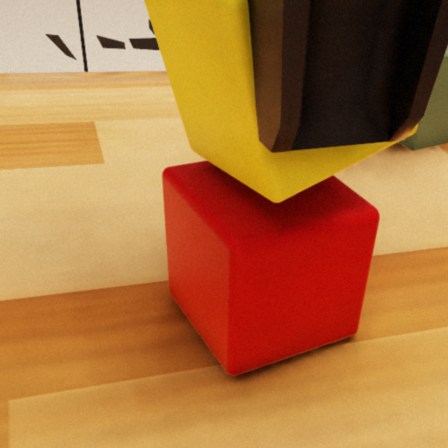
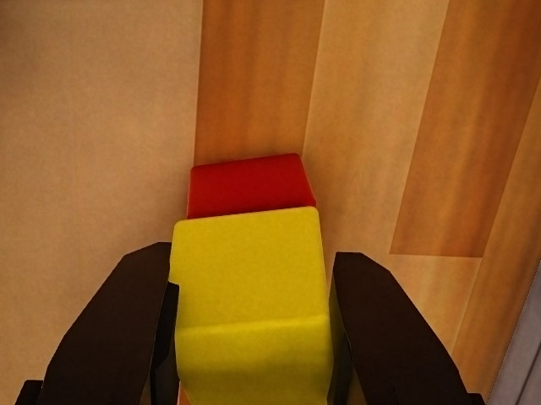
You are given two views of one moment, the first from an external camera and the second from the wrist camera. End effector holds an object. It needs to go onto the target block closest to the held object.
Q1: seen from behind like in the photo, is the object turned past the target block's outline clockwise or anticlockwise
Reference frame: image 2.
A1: anticlockwise

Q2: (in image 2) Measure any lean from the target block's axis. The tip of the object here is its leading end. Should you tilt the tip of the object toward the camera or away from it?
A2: away

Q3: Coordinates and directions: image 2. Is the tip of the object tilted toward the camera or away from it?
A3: toward

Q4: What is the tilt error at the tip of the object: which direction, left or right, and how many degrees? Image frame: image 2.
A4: Right, 6°

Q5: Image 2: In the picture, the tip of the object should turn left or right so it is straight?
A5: left

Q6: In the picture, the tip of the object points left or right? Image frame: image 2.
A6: right

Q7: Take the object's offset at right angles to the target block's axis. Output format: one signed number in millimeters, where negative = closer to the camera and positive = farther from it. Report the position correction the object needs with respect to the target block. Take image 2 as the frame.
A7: 6.1
